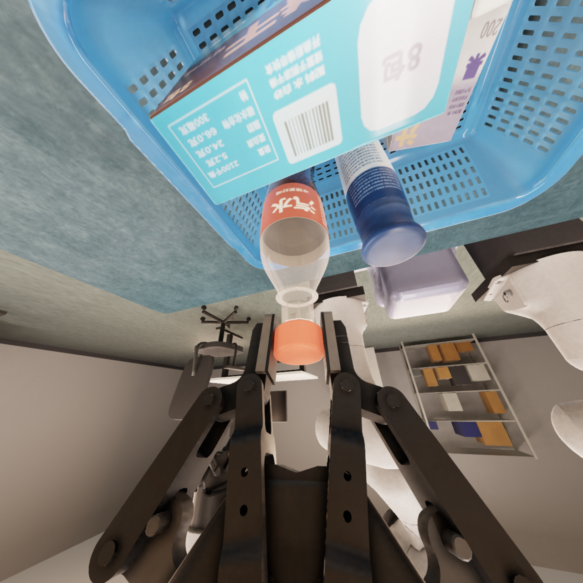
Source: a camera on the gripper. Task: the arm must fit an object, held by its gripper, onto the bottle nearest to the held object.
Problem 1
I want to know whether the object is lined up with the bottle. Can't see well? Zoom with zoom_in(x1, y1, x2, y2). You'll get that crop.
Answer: zoom_in(220, 270, 330, 380)
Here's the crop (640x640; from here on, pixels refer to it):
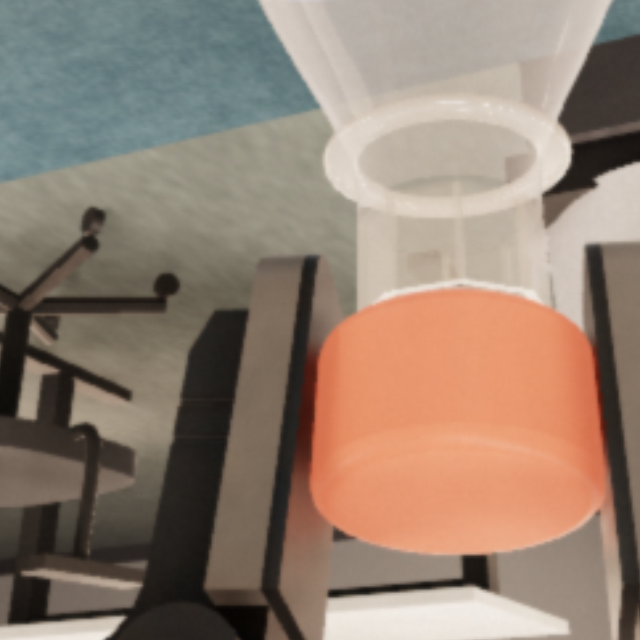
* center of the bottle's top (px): [455, 316]
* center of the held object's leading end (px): [455, 355]
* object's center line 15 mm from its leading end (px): [458, 490]
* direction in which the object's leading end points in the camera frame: [0.00, -0.76, 0.65]
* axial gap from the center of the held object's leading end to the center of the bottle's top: 9.9 mm
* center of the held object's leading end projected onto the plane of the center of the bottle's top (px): [451, 269]
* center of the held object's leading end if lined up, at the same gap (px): [459, 395]
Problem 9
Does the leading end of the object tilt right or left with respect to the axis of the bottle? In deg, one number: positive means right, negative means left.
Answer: 1
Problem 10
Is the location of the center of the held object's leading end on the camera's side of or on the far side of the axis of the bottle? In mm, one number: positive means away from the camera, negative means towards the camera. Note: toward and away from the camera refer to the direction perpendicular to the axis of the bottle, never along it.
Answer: -15.0
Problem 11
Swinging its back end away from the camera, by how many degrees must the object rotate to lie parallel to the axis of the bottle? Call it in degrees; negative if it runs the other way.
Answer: 11
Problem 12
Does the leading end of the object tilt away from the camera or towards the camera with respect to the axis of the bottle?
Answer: away
